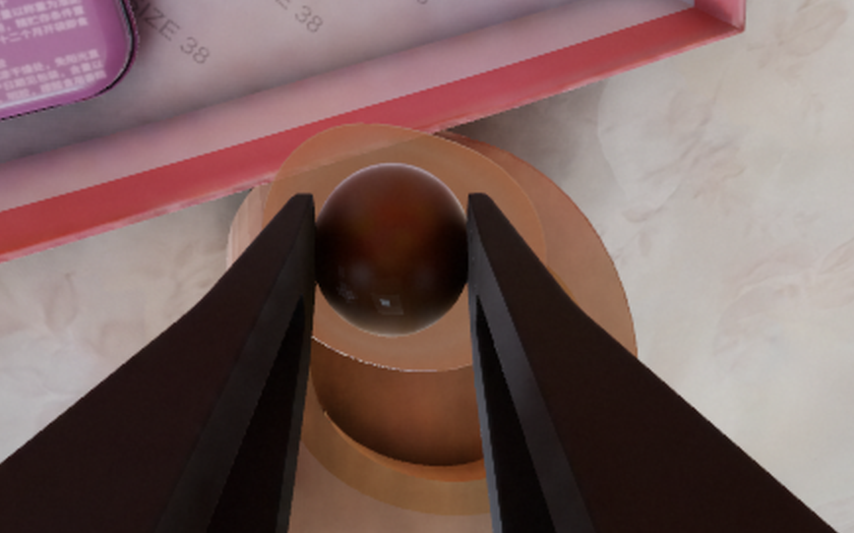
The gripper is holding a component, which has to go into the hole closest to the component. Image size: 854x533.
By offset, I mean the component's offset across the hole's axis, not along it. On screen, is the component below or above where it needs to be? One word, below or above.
above
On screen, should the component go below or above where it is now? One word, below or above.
below
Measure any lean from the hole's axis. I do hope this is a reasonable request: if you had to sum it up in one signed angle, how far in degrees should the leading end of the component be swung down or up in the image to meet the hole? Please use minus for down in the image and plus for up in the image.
-6°
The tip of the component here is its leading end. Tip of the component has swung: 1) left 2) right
2
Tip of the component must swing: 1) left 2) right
1
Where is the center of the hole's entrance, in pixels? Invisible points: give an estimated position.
[441, 347]
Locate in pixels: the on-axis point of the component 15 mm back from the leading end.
[402, 242]
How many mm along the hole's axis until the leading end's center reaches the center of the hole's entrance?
21.0 mm
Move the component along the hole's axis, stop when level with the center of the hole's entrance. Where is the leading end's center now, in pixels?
[381, 241]
